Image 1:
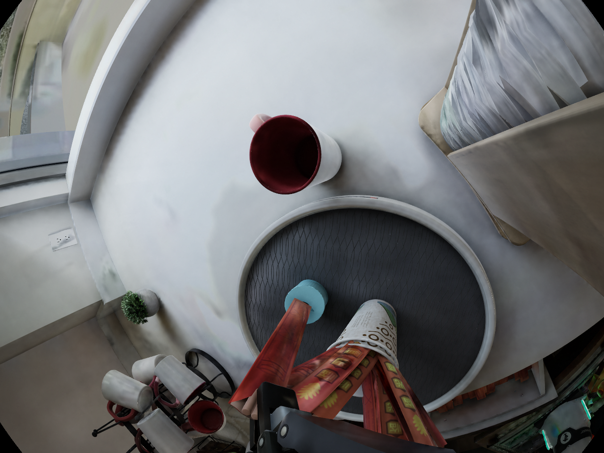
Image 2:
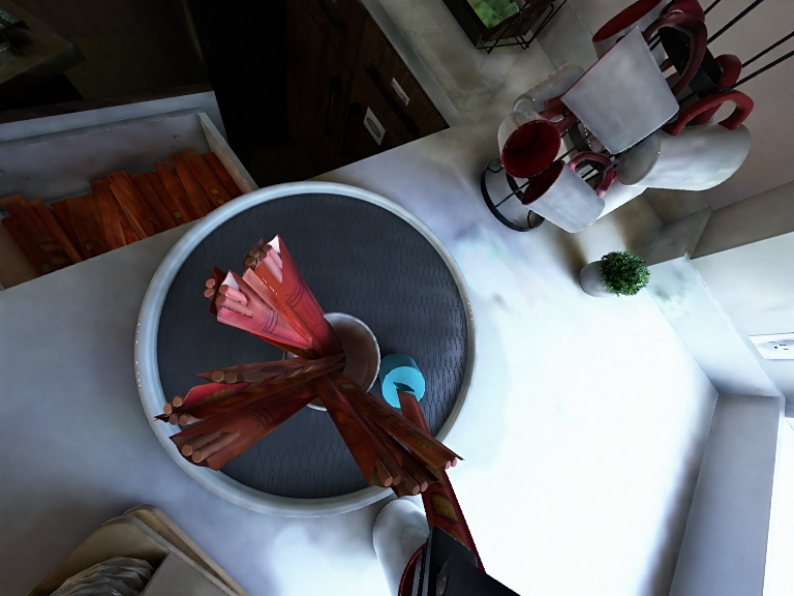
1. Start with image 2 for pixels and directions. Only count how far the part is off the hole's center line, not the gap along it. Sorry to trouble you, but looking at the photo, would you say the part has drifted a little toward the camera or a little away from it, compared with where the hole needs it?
away
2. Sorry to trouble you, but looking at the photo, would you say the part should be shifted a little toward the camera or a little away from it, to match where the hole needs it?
toward
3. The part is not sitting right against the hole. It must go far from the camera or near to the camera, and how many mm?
Near to the camera, by 5 mm.
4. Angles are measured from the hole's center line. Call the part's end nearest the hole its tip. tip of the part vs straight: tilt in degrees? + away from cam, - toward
+5°
